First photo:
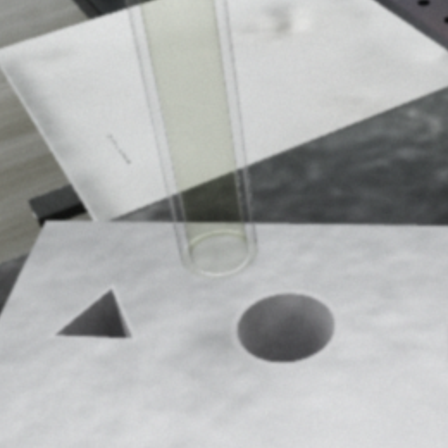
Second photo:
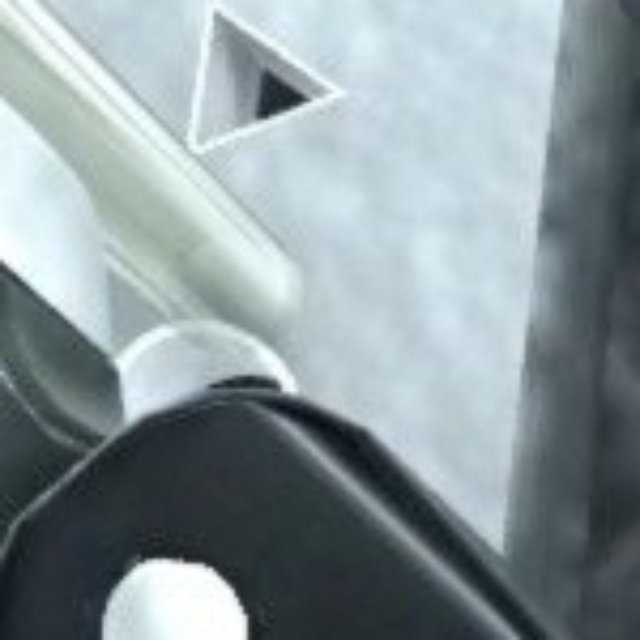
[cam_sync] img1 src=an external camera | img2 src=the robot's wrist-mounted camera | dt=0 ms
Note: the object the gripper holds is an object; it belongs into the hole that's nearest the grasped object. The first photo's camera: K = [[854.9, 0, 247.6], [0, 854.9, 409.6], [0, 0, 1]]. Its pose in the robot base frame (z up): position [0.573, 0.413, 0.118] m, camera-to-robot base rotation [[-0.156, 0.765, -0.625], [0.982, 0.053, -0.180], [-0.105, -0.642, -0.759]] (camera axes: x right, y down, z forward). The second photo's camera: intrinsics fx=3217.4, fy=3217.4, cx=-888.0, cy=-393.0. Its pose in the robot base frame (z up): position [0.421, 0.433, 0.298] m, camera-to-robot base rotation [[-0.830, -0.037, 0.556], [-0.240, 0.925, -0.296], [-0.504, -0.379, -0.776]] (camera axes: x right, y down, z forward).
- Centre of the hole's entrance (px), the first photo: [285, 326]
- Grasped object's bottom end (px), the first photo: [219, 255]
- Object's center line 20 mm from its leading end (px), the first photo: [197, 122]
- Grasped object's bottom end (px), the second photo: [231, 289]
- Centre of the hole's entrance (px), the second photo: [199, 419]
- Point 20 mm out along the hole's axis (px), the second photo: [134, 369]
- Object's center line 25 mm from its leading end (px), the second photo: [147, 212]
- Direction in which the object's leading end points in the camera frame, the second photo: [0.50, 0.38, 0.78]
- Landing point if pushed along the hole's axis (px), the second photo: [259, 315]
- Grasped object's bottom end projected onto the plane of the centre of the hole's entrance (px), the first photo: [228, 307]
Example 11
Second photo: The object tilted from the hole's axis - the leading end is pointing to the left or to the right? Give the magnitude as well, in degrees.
0.1° right
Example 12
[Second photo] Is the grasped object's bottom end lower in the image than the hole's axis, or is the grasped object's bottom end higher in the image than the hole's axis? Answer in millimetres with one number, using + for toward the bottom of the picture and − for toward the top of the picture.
-7.5
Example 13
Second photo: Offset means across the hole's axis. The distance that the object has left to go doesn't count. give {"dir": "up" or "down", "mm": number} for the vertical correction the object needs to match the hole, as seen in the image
{"dir": "down", "mm": 7.5}
